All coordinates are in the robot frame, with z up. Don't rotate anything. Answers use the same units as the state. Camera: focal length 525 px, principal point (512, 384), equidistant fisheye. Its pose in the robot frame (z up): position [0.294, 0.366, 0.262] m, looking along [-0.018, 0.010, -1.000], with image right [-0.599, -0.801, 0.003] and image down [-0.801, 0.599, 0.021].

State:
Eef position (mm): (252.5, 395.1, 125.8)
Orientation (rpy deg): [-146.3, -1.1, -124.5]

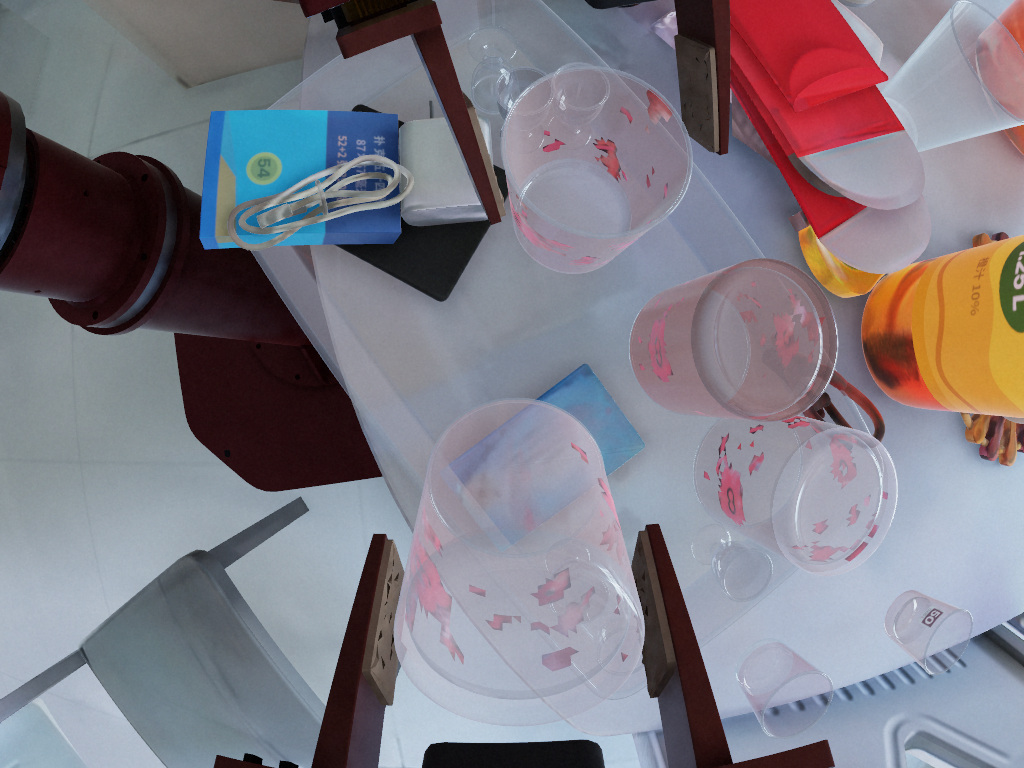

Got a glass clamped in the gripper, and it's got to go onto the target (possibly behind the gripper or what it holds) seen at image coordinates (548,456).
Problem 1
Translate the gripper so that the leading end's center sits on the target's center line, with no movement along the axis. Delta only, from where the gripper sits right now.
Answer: (-9.9, -13.6, 0.0)
